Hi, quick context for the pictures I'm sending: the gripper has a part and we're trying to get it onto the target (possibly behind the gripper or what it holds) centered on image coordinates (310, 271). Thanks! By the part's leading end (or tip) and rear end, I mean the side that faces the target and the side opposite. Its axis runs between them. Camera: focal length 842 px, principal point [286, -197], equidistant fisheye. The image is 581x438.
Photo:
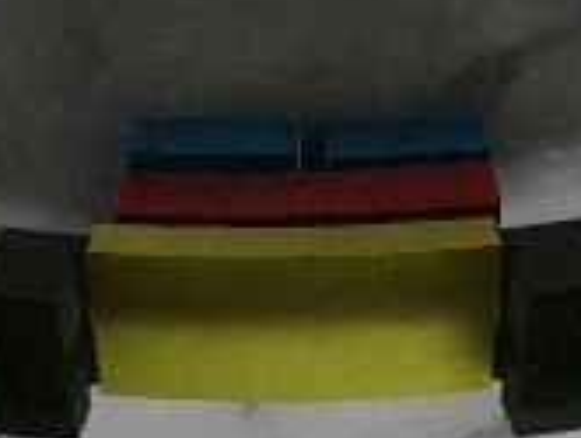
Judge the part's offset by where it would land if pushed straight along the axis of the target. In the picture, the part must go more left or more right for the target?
More right

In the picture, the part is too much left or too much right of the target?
Too much left

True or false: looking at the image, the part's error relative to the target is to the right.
False

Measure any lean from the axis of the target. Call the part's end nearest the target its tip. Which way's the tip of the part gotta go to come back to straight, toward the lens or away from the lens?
Toward

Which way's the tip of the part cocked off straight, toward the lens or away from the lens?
Away
